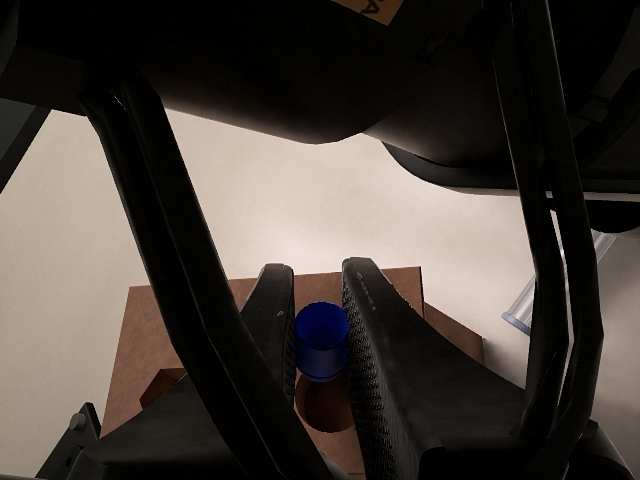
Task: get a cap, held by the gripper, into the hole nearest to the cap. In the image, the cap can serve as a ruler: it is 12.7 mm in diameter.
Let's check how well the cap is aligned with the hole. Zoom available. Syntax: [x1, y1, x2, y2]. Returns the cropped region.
[230, 260, 410, 440]
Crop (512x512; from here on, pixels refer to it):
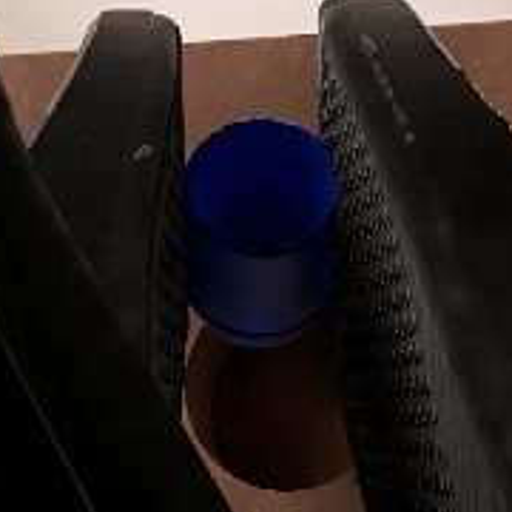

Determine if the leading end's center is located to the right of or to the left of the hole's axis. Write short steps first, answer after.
Leading end at [259, 290], hole at [289, 379]
Gap along the axis ≈ 6.6 mm
Pushed straight in, it lands at [274, 314]
Its miss has a component of 14.4 px to the left
Scale that way ≈ 11.99 px/mm
Offset = 14.4 / 11.99 = 1.2 mm
Answer: left

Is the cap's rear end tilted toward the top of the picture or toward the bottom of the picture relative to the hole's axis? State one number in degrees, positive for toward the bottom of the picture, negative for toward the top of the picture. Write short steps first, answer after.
Leading end at [259, 290]
10 mm back along its center line: [261, 227]
If it were straight, that would be at [233, 248]
The difference has a component of 20.8 px toward the top of the picture
At about 12.83 px/mm, that's 20.8 / 12.83 = 1.6 mm
Its rear end leans asin(1.6 / 10) = 9° that way, so its leading end points toward the bottom of the picture
Answer: -9

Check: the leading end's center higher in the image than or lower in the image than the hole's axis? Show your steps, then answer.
Leading end at [259, 290], hole at [289, 379]
Gap along the axis ≈ 6.6 mm
Pushed straight in, it lands at [274, 314]
Its miss has a component of 66.1 px toward the top of the picture
Scale that way ≈ 12.05 px/mm
Offset = 66.1 / 12.05 = 5.5 mm
Answer: higher

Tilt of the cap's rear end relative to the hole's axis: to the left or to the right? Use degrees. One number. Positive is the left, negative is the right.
-12

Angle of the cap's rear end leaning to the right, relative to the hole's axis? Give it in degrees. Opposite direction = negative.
12
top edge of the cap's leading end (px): [258, 229]
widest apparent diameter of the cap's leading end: 135 px
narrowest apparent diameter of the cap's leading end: 123 px
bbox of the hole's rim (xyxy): [184, 275, 396, 490]
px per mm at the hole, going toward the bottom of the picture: 12.3
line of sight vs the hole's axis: 18°
